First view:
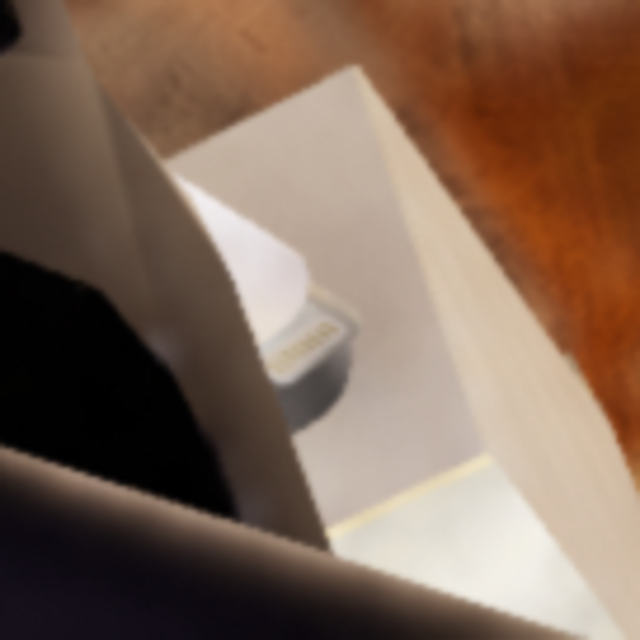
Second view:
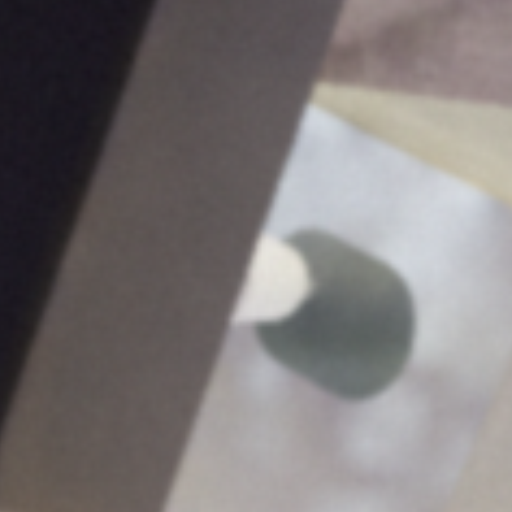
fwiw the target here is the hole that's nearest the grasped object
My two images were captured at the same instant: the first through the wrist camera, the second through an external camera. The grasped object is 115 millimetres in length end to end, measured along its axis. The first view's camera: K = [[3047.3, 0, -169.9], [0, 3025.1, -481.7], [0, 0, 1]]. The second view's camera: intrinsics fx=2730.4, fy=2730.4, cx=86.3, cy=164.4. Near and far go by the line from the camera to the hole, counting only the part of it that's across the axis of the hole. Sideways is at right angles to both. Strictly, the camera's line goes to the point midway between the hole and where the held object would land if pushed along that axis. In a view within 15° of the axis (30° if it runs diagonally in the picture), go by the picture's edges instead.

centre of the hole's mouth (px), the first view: (251, 384)
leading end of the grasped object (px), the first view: (324, 353)
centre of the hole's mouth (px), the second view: (332, 314)
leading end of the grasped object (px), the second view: (275, 270)
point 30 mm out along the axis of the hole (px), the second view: (72, 316)
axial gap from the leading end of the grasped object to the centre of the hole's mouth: 0.6 mm
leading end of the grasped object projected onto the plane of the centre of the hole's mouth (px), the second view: (280, 270)
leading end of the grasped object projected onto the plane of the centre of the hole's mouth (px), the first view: (329, 359)
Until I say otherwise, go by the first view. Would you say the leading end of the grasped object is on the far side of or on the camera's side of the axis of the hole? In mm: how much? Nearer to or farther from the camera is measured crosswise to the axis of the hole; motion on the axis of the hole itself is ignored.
2.3 mm to the camera's side
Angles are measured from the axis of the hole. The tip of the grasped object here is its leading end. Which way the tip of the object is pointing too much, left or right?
It points too much to the right.
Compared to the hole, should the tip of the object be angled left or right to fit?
Left.
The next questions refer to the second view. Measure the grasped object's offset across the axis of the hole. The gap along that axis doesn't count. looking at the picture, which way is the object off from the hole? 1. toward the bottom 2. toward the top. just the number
2
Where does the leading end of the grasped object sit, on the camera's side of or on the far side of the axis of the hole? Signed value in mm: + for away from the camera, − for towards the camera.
4.1
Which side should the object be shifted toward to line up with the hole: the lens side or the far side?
the lens side
